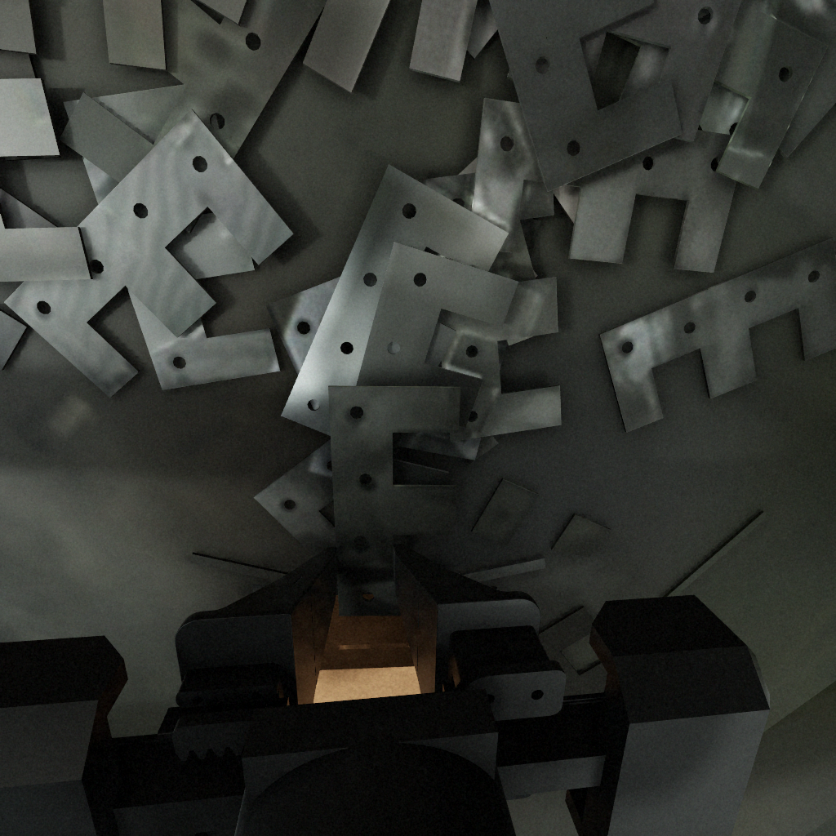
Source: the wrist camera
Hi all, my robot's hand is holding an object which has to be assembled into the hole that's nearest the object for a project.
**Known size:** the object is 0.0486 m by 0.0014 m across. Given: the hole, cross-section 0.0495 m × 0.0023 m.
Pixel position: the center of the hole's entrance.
[395, 645]
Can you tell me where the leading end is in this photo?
[395, 614]
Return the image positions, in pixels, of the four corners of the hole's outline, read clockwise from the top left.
[338, 645], [452, 641], [453, 645], [337, 649]
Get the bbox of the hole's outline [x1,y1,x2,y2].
[337, 641, 453, 649]
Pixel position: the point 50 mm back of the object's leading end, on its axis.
[395, 512]
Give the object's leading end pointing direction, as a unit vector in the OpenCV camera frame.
[-0.01, 0.95, 0.30]
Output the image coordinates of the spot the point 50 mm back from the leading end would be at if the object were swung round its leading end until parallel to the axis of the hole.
[396, 513]
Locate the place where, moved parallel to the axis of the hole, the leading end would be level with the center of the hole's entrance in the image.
[395, 635]
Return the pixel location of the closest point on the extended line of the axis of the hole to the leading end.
[396, 624]
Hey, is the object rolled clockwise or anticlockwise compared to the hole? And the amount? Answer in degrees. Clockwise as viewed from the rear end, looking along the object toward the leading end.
clockwise, 3°
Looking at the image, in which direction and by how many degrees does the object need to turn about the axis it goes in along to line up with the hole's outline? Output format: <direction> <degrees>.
counterclockwise 3
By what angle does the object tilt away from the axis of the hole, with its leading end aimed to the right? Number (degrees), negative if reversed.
+1
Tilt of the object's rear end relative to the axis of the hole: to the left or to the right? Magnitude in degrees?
left, 1°
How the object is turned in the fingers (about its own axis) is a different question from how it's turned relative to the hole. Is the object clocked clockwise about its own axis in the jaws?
yes
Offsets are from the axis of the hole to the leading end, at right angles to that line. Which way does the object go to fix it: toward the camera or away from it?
Toward the camera, 5 mm.
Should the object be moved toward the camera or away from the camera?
toward the camera
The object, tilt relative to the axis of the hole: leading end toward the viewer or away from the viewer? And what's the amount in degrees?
toward, 1°
